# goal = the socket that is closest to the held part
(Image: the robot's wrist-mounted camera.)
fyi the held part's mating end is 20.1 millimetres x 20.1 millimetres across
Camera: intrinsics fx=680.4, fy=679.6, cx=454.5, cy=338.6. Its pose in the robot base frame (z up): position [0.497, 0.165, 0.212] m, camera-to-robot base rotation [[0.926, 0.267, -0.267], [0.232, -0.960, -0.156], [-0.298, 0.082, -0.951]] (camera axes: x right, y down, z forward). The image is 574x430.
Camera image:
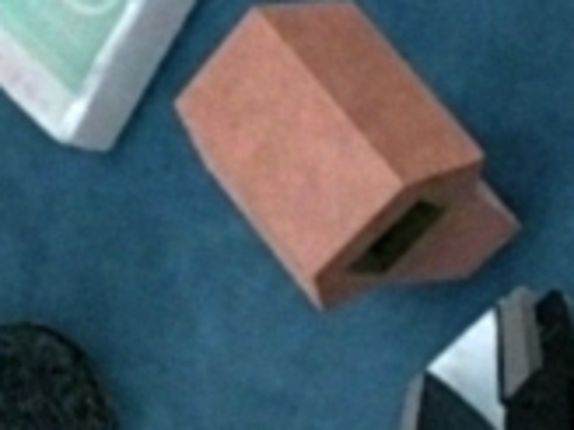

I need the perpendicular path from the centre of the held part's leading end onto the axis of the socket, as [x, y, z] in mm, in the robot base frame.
[1.3, 1.8, 8.5]
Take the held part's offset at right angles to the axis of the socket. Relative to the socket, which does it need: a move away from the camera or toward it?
toward
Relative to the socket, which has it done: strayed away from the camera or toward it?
away
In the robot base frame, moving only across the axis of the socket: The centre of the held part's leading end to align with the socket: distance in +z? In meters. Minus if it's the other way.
0.009
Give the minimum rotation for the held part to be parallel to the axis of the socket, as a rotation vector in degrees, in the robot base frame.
[0, 0, 0]
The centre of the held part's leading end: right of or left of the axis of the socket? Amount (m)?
0.000 m
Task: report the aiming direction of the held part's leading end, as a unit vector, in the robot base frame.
[-0.82, 0.57, 0.00]
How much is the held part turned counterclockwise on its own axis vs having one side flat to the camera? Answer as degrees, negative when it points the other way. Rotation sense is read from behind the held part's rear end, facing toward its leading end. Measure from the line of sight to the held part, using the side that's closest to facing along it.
20
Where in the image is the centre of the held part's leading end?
[471, 325]
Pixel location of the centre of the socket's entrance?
[400, 238]
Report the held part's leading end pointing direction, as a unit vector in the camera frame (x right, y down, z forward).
[-0.63, -0.77, 0.13]
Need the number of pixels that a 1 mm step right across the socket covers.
4.8
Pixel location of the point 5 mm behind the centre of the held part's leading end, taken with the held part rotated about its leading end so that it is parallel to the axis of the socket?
[486, 343]
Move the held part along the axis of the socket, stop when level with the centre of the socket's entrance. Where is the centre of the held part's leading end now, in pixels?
[408, 247]
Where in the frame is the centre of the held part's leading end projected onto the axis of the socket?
[468, 321]
